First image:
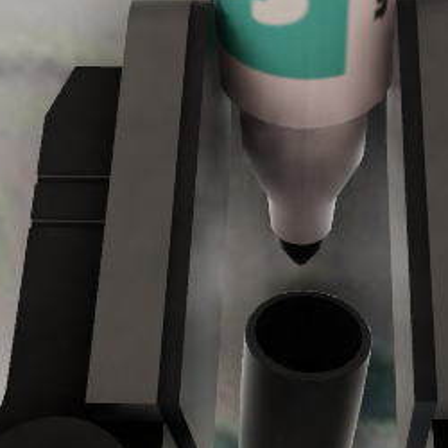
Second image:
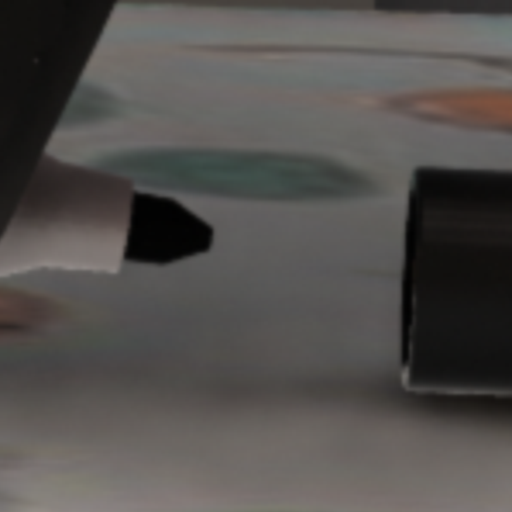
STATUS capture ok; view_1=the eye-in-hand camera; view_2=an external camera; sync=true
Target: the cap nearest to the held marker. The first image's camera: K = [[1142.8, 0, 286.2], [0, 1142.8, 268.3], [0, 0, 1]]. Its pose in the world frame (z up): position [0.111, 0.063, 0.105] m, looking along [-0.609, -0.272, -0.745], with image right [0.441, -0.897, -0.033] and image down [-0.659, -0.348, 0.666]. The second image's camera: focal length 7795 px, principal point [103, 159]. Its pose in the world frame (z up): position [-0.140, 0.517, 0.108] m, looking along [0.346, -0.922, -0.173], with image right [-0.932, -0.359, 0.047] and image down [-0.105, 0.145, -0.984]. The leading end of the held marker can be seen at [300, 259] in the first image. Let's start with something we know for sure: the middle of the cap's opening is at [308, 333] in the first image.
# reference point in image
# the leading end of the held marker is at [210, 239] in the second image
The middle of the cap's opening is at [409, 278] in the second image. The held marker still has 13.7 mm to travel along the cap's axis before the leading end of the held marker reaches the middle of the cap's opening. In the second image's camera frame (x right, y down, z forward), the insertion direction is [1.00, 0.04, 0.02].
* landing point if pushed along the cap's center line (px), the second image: [412, 247]
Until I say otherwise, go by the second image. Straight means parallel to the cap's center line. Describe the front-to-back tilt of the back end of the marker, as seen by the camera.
Leaning toward the camera
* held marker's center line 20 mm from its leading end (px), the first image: [303, 122]
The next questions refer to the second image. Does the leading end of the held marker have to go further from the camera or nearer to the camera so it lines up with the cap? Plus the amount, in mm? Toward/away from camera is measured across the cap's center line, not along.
2.5 mm further
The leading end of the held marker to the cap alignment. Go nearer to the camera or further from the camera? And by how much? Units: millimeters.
2.5 mm further
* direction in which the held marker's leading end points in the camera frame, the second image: [0.98, 0.16, 0.11]
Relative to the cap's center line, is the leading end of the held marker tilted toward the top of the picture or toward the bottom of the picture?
down
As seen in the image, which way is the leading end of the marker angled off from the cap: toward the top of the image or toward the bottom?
bottom
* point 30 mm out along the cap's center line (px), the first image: [334, 125]
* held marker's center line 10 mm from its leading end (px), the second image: [66, 215]
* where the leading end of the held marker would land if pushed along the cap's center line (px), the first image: [290, 346]
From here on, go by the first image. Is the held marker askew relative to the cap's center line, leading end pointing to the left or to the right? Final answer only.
right
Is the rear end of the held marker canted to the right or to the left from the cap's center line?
left
